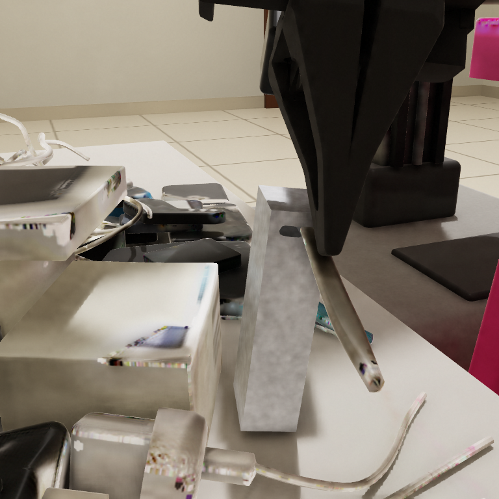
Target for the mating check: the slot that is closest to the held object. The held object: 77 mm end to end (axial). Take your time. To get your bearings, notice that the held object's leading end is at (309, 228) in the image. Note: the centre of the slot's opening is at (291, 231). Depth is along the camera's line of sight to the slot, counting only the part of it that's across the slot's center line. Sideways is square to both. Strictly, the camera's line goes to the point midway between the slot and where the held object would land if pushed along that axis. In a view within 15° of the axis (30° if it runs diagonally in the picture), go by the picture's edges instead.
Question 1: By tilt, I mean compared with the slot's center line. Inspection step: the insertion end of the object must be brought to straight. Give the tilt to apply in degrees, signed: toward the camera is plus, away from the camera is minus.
-14°
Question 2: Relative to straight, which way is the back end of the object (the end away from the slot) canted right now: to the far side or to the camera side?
Far side
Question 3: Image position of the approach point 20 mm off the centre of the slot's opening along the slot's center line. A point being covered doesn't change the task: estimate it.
(302, 251)
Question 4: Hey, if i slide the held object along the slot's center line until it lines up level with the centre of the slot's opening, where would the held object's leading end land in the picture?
(308, 226)
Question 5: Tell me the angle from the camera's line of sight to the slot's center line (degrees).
22°
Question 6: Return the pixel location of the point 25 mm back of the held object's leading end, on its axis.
(326, 270)
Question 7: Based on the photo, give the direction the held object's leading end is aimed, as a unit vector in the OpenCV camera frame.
[-0.15, -0.59, 0.80]
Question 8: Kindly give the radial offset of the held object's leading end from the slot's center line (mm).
6.6 mm
